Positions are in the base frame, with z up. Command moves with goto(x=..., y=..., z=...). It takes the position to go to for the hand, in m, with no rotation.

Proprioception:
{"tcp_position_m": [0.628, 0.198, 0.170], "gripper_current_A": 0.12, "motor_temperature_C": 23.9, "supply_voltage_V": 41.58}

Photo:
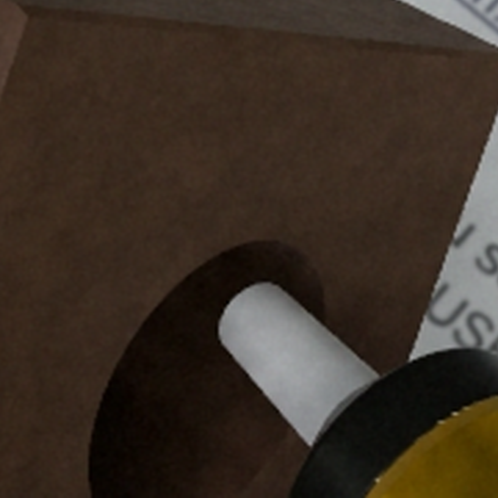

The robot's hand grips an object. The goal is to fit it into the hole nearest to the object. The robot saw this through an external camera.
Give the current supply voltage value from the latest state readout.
41.58 V
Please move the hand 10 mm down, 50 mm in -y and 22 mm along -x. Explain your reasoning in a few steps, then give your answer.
Now at [0.628, 0.198, 0.170]
Move by [-0.022, -0.050, -0.010]
x: 0.628 - 0.022 = 0.606
y: 0.198 - 0.050 = 0.148
z: 0.170 - 0.010 = 0.160
Answer: goto(x=0.606, y=0.148, z=0.160)
